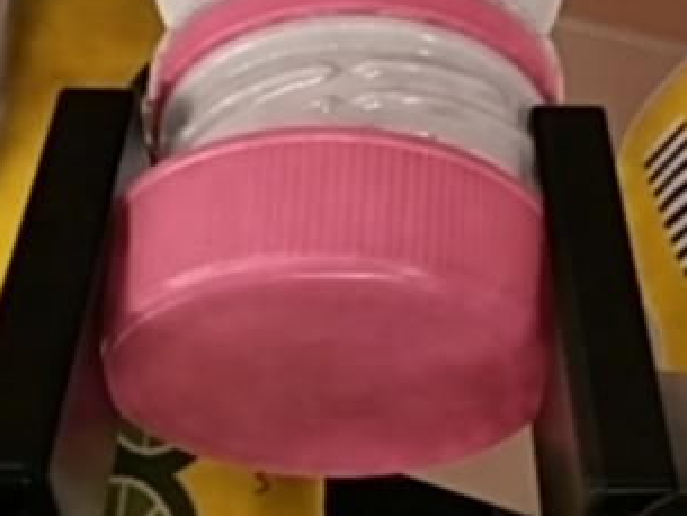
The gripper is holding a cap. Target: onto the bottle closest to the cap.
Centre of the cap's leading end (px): (333, 260)
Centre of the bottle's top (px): (353, 241)
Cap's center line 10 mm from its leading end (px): (328, 367)
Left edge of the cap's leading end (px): (104, 255)
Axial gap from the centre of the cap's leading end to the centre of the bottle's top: 2.4 mm
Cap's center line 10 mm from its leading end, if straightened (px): (329, 365)
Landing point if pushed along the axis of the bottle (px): (333, 238)
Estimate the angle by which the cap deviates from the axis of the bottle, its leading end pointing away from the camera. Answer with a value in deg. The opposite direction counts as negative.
-1
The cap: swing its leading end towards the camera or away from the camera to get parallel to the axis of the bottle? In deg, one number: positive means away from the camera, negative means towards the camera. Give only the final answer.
1
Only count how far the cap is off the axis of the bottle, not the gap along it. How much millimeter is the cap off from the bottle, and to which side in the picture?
1.8 mm to the left
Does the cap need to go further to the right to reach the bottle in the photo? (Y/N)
Y
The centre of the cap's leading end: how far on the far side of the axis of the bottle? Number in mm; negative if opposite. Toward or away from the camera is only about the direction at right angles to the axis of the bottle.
-0.6
